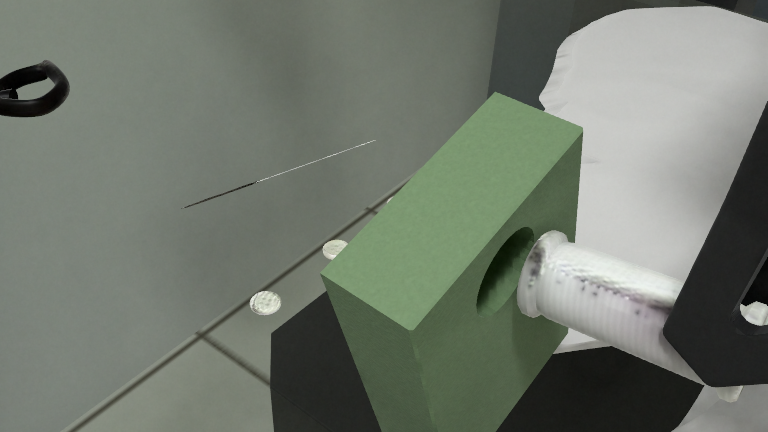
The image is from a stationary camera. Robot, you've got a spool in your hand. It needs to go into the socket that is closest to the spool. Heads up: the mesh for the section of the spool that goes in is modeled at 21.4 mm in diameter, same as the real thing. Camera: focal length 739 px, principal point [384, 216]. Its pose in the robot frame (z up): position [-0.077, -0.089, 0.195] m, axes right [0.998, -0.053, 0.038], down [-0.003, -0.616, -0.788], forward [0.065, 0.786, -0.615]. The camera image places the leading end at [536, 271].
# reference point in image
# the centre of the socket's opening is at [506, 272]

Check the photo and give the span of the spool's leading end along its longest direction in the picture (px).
89 px
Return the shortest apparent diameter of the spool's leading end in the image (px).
30 px
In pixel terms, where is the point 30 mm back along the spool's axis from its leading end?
[660, 318]
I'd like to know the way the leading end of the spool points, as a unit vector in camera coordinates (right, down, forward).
[-0.80, -0.30, 0.52]
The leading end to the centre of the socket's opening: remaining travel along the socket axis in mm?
2.5 mm
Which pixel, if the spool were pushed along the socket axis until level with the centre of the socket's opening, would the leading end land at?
[527, 266]
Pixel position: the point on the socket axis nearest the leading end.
[515, 277]
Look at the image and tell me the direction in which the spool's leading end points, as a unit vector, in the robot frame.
[-0.76, 0.64, -0.11]
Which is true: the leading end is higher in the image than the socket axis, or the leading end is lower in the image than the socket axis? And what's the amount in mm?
higher, 3.7 mm
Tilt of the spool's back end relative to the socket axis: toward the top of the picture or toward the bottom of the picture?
up
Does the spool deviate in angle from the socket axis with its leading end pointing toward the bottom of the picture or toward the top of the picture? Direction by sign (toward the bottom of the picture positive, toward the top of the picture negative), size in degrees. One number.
7.1
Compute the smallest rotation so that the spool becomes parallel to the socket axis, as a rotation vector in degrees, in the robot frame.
[4, 5, -3]
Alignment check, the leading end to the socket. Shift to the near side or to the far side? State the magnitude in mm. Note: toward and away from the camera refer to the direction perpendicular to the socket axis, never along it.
near side, 11.6 mm
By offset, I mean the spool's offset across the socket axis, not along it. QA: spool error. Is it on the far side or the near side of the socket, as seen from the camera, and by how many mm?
Far side, 11.6 mm
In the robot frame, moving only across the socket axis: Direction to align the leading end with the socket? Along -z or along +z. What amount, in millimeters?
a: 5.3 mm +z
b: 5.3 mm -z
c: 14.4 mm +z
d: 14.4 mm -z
a
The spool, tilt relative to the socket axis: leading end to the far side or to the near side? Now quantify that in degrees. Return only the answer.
far side, 2.0°
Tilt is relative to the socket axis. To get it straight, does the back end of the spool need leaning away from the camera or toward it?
Away from the camera
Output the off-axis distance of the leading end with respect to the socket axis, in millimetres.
12.2 mm
